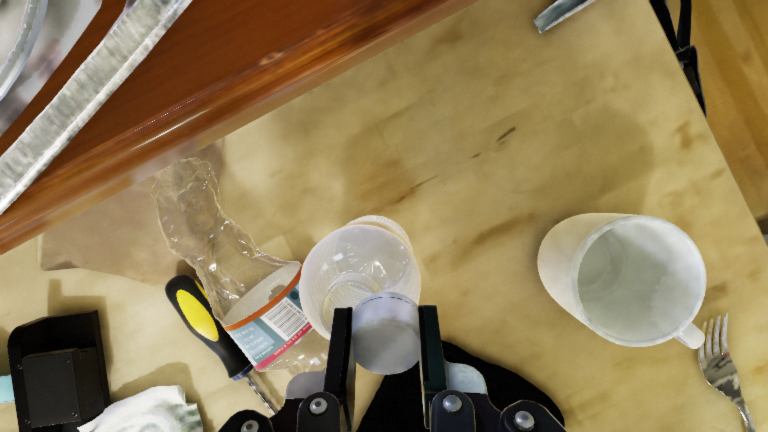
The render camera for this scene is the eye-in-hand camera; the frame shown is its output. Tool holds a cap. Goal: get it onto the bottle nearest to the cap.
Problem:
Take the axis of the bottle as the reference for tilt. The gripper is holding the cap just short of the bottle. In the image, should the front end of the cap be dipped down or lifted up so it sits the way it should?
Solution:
down
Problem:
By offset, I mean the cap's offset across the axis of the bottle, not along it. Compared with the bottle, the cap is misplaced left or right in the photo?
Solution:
Right
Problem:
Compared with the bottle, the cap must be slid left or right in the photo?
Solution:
Left
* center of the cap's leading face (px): (387, 320)
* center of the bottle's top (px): (350, 311)
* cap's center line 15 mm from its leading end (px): (386, 347)
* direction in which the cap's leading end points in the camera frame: [0.03, -0.42, 0.91]
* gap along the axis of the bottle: 1.46 cm
